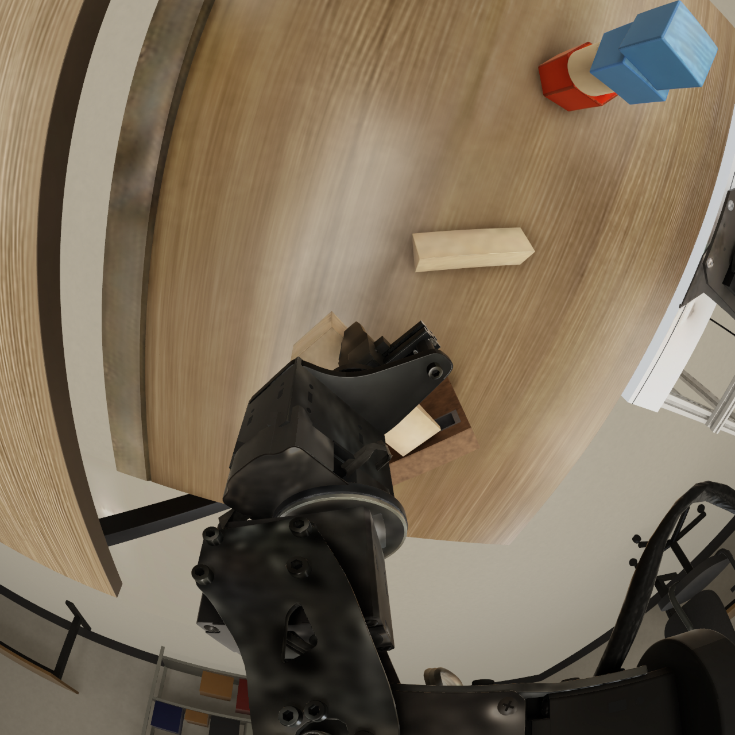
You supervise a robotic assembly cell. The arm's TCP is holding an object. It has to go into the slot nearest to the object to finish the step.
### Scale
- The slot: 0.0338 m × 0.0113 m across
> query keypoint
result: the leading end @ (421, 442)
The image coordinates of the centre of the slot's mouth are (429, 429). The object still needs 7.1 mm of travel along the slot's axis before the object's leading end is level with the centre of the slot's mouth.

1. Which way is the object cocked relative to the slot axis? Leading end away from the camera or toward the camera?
Toward

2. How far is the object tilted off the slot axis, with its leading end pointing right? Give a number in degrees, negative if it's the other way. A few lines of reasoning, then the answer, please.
Leading end at (421, 442)
50 mm back along its center line: (365, 389)
If it were straight, that would be at (384, 378)
The difference has a component of 21.8 px left
At about 1.9 px/mm, that's 21.8 / 1.9 = 11.5 mm
Its rear end leans asin(11.5 / 50) = 13° that way, so its leading end points right
Final answer: 13

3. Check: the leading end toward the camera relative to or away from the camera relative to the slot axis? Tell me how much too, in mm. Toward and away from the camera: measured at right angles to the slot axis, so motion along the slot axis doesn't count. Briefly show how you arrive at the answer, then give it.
Leading end at (421, 442), slot at (429, 429)
Gap along the axis ≈ 7.1 mm
Pushed straight in, it lands at (426, 450)
Its miss has a component of 16.8 px toward the camera
Scale that way ≈ 1.03 px/mm
Offset = 16.8 / 1.03 = 16.3 mm
Final answer: Toward, 16.3 mm

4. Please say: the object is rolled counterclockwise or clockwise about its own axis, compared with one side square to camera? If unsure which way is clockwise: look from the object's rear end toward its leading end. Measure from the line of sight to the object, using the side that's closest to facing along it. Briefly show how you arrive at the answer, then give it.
Across its leading end, its midline runs from (403, 455) to (441, 428)
Square to the camera, that would run from (405, 459) to (438, 424)
So it's rolled about 21° clockwise
Final answer: Clockwise

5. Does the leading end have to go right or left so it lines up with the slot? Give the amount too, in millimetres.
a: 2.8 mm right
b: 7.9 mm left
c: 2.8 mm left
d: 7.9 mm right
d

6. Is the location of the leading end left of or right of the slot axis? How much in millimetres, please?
Left, 7.9 mm

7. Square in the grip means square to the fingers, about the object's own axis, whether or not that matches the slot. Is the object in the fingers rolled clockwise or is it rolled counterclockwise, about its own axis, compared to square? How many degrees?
0 deg

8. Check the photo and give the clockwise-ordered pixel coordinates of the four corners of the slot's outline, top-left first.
(404, 434), (451, 412), (455, 423), (406, 445)

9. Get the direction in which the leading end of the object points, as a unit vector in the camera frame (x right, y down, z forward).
[0.66, 0.65, 0.37]

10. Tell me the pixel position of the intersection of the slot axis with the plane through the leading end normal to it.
(424, 421)

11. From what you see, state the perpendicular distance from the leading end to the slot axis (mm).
18.1 mm

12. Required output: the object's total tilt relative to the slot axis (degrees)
14 deg
